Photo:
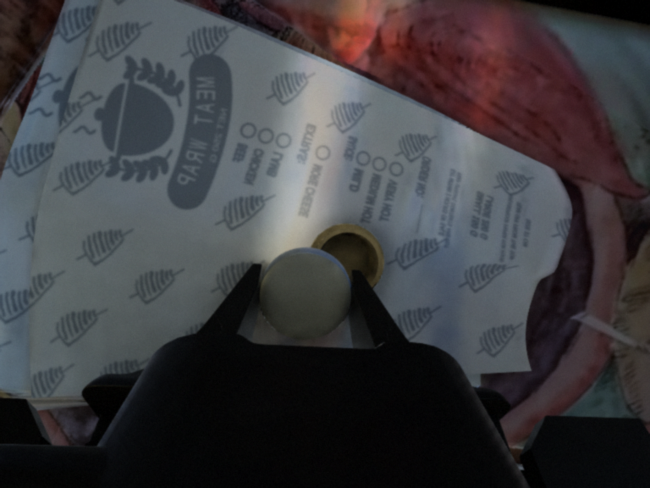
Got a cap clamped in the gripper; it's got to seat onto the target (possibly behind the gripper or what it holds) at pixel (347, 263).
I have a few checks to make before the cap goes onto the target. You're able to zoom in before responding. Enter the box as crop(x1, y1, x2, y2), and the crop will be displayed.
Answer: crop(190, 140, 420, 370)
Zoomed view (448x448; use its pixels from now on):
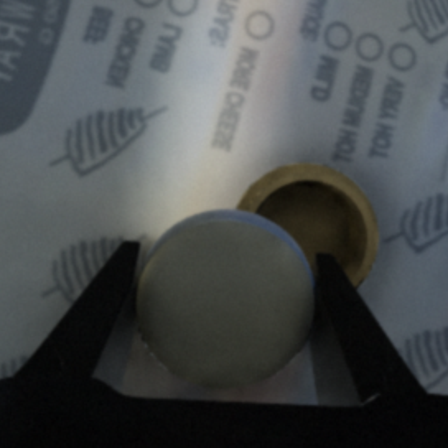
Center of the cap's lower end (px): (225, 293)
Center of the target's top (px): (308, 239)
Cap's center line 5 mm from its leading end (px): (225, 301)
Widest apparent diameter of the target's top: 136 px
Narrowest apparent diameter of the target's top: 134 px
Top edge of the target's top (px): (308, 171)
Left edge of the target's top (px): (239, 240)
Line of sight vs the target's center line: 8°
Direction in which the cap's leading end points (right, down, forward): [-0.06, -0.23, 0.97]
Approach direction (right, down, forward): [-0.04, -0.03, 1.00]
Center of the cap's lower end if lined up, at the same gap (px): (315, 246)
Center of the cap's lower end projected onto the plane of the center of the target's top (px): (226, 282)

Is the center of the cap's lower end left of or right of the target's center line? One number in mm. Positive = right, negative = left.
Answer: -20

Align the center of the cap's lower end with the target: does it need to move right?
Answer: Yes

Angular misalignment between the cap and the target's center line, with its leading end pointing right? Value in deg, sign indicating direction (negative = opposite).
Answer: -1

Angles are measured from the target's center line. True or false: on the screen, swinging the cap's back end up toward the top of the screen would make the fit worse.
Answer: False

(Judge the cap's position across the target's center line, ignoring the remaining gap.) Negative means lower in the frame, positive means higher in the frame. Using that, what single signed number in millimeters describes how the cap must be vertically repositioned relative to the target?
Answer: +11 mm

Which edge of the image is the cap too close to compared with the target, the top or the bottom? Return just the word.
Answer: bottom
